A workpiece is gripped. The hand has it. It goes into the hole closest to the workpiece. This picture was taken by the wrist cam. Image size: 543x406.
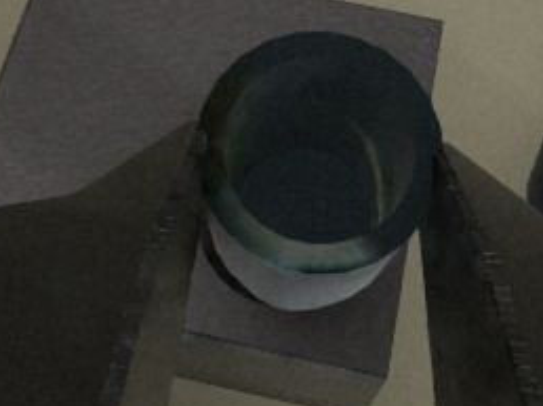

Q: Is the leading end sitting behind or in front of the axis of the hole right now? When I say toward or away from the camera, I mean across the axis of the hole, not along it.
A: in front

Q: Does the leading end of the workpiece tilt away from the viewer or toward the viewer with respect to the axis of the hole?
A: away

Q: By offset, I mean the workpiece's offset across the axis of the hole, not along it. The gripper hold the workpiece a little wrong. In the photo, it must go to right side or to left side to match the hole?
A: Left side

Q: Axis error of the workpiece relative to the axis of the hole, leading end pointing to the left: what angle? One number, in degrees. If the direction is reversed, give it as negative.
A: 1

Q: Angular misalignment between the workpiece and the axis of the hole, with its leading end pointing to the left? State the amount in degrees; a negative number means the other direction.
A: 1
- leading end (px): x=295, y=242
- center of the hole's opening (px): x=283, y=220
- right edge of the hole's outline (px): x=369, y=230
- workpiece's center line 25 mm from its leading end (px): x=304, y=206
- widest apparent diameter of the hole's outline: 172 px
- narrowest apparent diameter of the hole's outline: 165 px
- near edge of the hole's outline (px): x=274, y=306
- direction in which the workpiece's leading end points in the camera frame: [-0.03, 0.37, 0.93]
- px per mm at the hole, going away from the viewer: 6.6
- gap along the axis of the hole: 1.3 mm
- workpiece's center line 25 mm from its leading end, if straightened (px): x=303, y=181
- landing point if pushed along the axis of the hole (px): x=295, y=245
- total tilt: 7°
